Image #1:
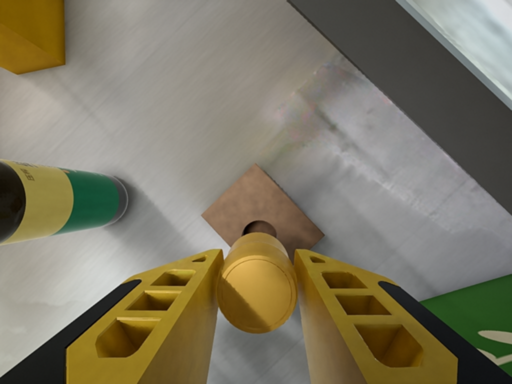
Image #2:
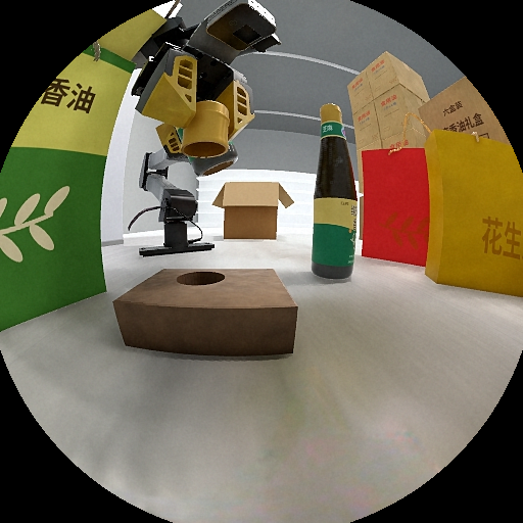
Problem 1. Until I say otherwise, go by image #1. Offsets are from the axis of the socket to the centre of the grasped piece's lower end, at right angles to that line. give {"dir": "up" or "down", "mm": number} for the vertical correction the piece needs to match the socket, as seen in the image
{"dir": "down", "mm": 6}
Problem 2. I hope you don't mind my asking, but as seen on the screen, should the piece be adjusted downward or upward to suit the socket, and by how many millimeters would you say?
Downward, 6 mm
